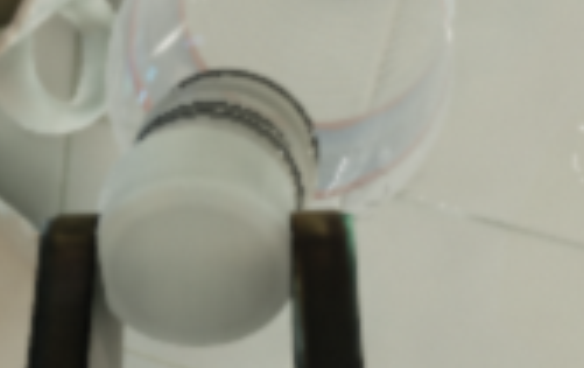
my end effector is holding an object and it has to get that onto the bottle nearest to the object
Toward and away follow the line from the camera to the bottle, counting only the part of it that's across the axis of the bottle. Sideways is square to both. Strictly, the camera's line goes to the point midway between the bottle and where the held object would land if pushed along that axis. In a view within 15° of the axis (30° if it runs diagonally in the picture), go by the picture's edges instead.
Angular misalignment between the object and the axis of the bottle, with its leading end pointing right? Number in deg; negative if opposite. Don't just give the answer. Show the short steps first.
Leading end at [195, 212]
10 mm back along its center line: [193, 258]
If it were straight, that would be at [174, 251]
The difference has a component of 19.9 px right
At about 8.22 px/mm, that's 19.9 / 8.22 = 2.4 mm
Its back end leans asin(2.4 / 10) = 14° that way, so its leading end points left
Answer: -14
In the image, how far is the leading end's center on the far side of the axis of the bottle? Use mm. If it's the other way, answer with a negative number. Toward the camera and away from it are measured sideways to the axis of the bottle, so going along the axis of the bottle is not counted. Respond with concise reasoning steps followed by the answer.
Leading end at [195, 212], bottle at [204, 203]
Gap along the axis ≈ 5.2 mm
Pushed straight on, it lands at [205, 193]
Its miss has a component of 9.0 px towards the camera
Scale that way ≈ 6.16 px/mm
Offset = 9.0 / 6.16 = 1.5 mm
Answer: -1.5
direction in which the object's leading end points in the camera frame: [0.11, -0.53, 0.84]
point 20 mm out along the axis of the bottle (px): [161, 283]
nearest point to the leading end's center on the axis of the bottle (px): [194, 221]
